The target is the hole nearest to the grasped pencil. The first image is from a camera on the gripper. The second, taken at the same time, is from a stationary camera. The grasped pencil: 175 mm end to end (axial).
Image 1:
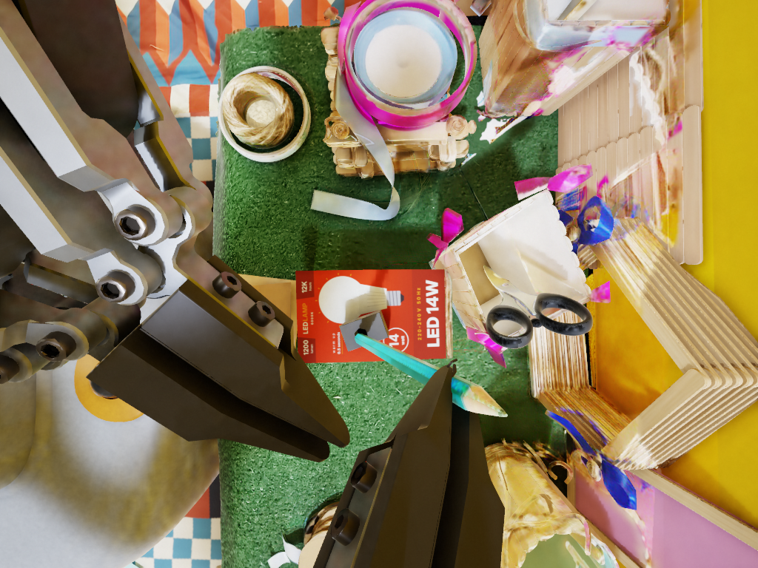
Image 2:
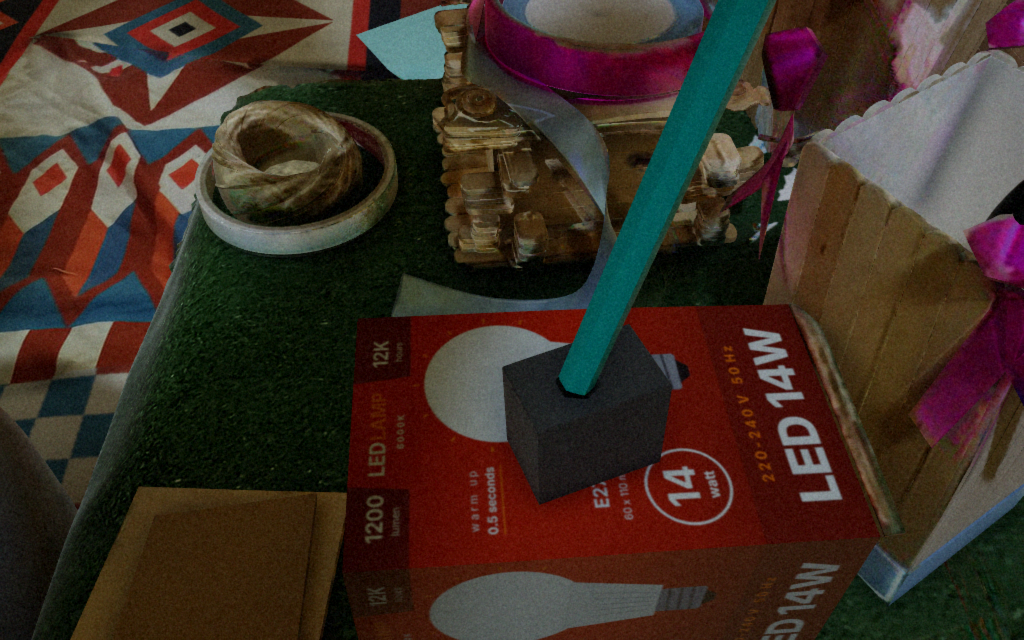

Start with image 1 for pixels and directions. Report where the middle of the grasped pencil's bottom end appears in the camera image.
(359, 338)

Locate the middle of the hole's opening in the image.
(361, 334)

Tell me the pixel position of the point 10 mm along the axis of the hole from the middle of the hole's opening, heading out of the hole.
(359, 336)

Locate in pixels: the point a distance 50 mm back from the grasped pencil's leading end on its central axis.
(376, 347)

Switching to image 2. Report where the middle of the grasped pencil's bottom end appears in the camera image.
(575, 383)

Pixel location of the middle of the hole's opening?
(578, 382)

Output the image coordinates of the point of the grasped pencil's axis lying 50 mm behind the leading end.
(662, 188)

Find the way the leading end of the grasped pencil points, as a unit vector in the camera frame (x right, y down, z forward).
[-0.24, 0.70, 0.67]

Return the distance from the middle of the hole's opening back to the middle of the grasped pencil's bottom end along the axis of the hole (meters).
0.0026 m

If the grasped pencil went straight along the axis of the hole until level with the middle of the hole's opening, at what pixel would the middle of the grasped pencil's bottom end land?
(575, 390)

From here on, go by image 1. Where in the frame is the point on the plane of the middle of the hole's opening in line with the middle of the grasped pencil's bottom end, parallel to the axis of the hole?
(359, 337)

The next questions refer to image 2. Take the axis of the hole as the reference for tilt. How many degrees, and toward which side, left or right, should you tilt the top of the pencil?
16 degrees, left

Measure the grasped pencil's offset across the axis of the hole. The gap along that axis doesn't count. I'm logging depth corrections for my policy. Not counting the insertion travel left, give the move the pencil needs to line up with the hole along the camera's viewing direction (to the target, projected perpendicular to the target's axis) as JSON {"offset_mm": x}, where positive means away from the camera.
{"offset_mm": 2.3}

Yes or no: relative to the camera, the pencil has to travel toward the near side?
No

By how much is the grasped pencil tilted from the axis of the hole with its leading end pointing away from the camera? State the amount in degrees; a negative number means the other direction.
-5

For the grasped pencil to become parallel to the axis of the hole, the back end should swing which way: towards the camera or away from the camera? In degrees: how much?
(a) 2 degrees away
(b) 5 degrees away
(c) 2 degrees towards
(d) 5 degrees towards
d
